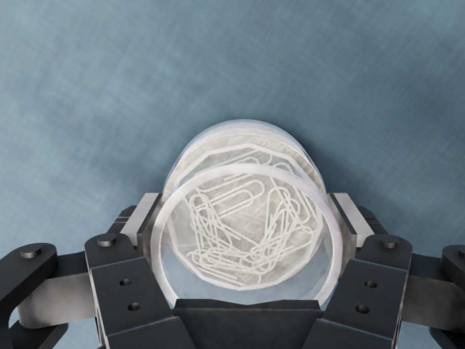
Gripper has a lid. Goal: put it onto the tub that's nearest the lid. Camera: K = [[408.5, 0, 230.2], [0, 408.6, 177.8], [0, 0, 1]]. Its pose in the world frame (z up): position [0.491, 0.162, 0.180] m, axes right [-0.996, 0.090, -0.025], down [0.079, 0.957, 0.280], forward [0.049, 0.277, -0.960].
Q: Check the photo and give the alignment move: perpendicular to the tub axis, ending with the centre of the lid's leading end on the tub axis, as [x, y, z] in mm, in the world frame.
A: [0.1, -6.2, 0.0]

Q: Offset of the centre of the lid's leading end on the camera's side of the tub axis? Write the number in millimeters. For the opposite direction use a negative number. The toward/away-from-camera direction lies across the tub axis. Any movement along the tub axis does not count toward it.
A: -6.2

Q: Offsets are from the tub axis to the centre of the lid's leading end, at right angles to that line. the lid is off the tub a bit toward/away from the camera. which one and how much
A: away, 6.2 mm

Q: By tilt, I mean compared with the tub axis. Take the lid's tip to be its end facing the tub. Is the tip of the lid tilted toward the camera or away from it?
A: toward

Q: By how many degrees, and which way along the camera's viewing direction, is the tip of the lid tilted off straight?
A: 2° toward the camera

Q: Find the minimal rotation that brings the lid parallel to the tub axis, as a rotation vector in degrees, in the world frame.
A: [2, -1, 0]

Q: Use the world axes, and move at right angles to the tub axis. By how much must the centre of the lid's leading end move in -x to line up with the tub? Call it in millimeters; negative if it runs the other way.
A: -0.1

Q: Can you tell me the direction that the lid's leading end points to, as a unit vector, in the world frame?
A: [-0.01, -0.03, -1.00]

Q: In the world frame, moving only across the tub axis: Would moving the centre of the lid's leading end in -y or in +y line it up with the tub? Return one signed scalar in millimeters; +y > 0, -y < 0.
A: -6.2

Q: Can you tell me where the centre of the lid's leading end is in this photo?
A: [245, 239]

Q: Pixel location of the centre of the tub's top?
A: [244, 220]

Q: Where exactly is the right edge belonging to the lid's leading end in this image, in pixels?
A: [335, 238]

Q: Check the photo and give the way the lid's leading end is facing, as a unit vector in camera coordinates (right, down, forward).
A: [0.03, -0.31, 0.95]

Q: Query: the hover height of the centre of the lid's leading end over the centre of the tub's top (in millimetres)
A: 2.0 mm

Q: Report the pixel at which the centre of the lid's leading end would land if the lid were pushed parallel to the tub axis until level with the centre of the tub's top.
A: [245, 237]

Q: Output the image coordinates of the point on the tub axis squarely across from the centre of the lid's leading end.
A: [244, 223]
